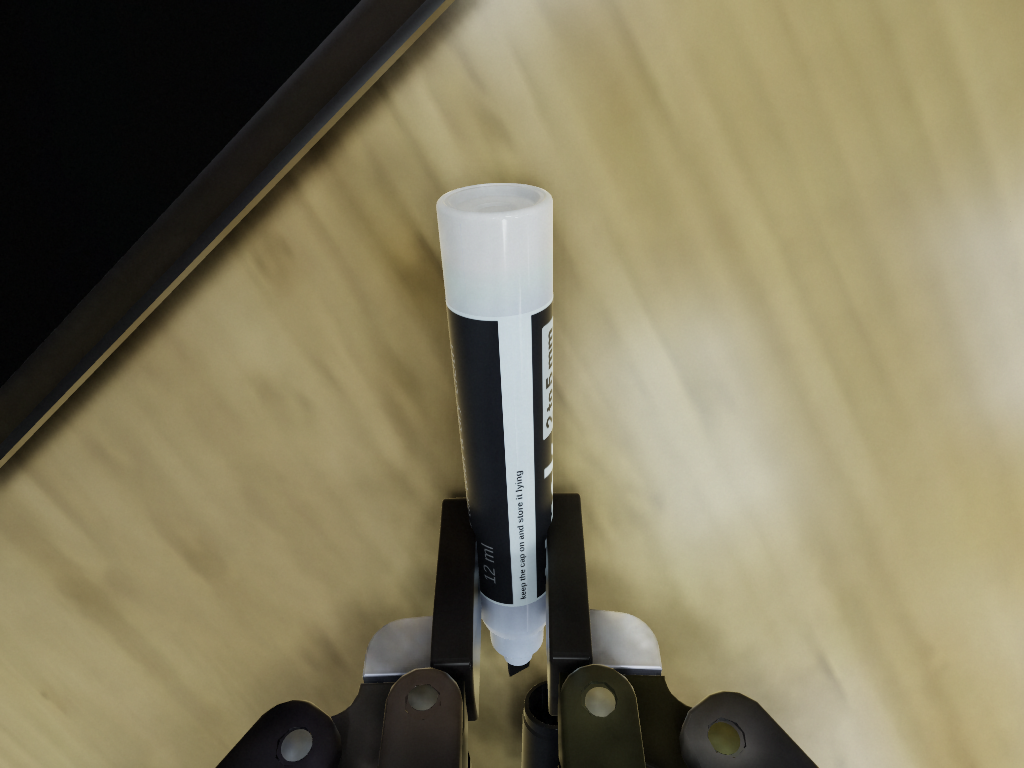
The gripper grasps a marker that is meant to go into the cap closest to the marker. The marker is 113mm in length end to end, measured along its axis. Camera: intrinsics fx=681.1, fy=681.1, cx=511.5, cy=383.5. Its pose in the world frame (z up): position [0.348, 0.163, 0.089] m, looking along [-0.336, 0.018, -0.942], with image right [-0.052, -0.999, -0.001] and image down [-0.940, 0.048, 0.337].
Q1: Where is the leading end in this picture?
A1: (515, 672)

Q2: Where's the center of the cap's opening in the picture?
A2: (556, 702)

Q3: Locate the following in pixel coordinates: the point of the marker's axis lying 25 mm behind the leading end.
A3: (511, 599)

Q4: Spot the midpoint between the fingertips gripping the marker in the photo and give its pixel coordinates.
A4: (512, 525)

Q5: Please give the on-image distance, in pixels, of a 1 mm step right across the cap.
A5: 4.3

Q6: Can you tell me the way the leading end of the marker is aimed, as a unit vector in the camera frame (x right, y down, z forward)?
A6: [0.04, 0.86, 0.51]

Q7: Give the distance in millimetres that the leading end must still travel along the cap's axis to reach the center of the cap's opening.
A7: 5 mm

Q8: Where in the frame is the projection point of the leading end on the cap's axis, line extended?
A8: (555, 686)

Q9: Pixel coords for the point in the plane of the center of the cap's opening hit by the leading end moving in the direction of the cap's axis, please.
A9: (516, 688)

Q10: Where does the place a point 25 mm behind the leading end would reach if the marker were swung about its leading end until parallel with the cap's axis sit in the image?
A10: (509, 584)

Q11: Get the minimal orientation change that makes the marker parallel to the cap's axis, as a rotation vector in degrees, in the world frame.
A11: [0, 11, 1]

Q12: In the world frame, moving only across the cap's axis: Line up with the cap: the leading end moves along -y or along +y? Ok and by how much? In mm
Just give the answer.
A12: 9 mm -y

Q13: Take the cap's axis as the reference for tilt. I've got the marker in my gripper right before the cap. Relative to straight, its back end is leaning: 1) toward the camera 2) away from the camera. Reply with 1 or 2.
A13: 1

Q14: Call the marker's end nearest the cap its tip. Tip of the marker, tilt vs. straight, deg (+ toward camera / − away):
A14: -11°

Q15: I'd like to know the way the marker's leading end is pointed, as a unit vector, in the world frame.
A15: [-0.98, 0.01, -0.20]

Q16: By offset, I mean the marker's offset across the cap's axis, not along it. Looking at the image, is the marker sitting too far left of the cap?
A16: Yes

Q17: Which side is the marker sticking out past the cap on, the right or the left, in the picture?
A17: left

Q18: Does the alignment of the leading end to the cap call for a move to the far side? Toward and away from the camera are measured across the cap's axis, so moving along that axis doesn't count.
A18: No

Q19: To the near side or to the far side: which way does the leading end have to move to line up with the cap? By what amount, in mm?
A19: 5 mm to the near side
